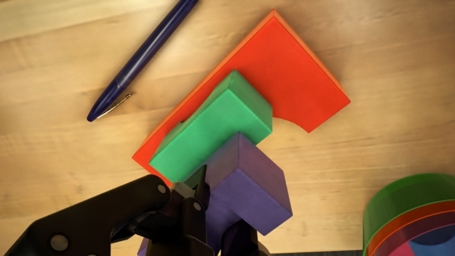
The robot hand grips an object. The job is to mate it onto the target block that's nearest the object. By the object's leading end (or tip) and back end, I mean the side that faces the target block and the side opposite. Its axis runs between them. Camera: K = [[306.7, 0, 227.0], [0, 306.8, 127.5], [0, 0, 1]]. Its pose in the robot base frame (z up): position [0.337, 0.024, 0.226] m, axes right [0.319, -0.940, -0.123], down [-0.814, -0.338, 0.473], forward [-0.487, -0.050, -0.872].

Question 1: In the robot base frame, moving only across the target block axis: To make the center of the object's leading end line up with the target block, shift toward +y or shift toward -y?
+y
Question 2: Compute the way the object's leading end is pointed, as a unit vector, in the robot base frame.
[-0.09, 0.04, -1.00]
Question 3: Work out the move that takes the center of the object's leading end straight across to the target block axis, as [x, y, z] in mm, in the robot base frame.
[18.9, 14.2, 0.0]
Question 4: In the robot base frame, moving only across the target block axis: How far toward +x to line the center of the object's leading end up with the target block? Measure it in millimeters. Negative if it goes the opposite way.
+19
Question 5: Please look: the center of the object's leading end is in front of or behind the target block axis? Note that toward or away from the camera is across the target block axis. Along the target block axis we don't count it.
Behind
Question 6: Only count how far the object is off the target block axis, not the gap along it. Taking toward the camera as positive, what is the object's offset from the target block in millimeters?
-20 mm
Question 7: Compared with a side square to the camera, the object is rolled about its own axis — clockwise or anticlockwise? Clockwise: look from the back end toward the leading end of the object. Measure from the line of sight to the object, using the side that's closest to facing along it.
Clockwise
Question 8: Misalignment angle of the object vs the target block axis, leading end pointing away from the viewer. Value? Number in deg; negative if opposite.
+5.0
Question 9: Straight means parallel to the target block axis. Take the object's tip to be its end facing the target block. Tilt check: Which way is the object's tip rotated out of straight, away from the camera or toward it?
The tip is rotated 5.0° away from the camera.
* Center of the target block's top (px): (206, 149)
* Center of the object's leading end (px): (216, 189)
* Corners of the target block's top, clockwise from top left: (146, 164), (227, 87), (274, 132), (190, 198)
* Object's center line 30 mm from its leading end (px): (211, 223)
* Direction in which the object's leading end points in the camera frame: [0.06, -0.41, 0.91]
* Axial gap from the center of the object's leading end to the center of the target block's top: 9 mm
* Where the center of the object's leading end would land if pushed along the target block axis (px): (219, 179)
